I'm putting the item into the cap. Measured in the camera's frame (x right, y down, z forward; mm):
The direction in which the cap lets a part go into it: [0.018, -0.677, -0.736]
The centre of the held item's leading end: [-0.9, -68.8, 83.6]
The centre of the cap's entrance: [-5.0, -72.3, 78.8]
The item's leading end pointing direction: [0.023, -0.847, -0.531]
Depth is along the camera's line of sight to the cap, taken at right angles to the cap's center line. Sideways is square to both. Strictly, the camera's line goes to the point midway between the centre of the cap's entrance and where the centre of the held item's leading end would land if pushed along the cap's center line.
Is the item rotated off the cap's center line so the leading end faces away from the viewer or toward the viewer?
Away

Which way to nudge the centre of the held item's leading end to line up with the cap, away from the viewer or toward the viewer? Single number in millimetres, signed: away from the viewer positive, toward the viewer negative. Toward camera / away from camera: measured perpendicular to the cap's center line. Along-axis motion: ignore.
-0.5

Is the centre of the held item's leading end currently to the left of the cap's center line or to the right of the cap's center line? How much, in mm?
Right, 4.2 mm

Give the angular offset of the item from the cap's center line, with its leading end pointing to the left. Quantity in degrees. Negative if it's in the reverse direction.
-1
